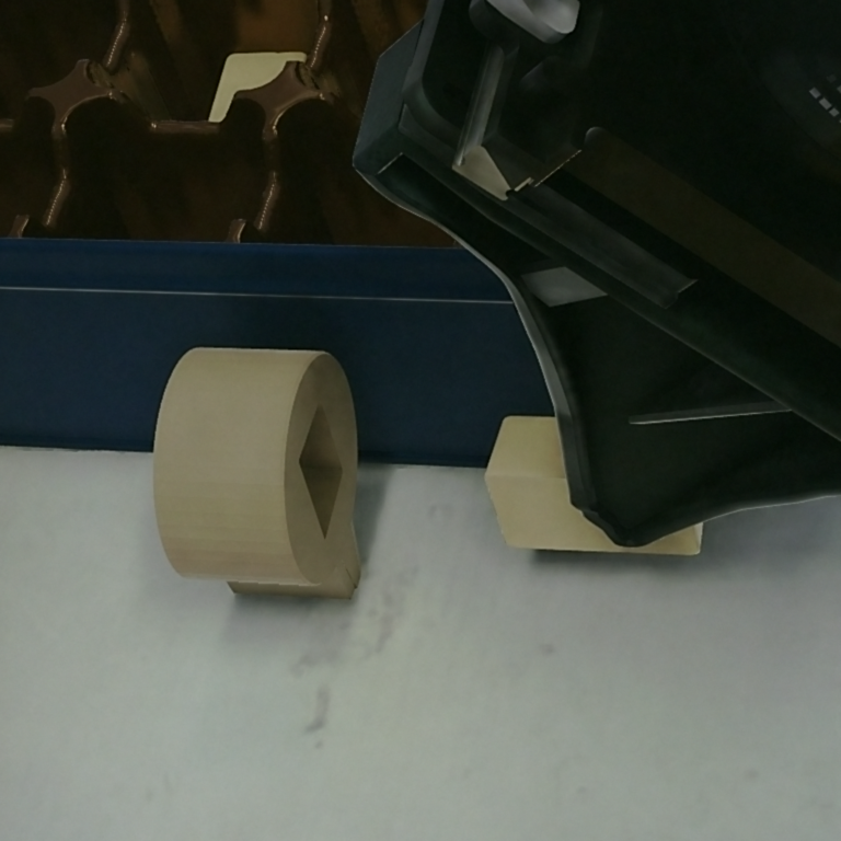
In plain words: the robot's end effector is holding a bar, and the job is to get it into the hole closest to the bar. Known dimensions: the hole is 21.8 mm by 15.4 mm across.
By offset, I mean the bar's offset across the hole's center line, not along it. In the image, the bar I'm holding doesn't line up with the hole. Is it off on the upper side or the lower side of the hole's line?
lower
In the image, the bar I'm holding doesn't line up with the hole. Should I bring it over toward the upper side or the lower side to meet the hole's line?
upper
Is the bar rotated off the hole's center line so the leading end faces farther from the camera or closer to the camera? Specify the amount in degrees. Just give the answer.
1° farther
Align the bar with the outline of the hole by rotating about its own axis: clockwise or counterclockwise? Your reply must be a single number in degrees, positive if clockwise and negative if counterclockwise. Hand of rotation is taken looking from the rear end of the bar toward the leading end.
1
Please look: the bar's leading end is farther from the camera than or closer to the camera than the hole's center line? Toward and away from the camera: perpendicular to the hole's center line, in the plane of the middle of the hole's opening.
farther
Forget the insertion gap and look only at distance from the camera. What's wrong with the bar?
Too far from the camera.
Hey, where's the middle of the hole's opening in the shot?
[322, 468]
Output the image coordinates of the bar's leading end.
[501, 480]
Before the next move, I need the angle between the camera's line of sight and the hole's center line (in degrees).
72
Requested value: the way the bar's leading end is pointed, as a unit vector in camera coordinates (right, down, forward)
[-0.96, -0.02, 0.29]
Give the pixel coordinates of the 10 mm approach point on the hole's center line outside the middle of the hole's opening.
[375, 471]
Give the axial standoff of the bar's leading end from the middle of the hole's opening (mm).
30.6
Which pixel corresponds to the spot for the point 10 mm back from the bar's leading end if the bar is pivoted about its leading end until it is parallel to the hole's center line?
[555, 482]
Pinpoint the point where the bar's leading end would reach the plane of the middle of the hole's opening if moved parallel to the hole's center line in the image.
[339, 473]
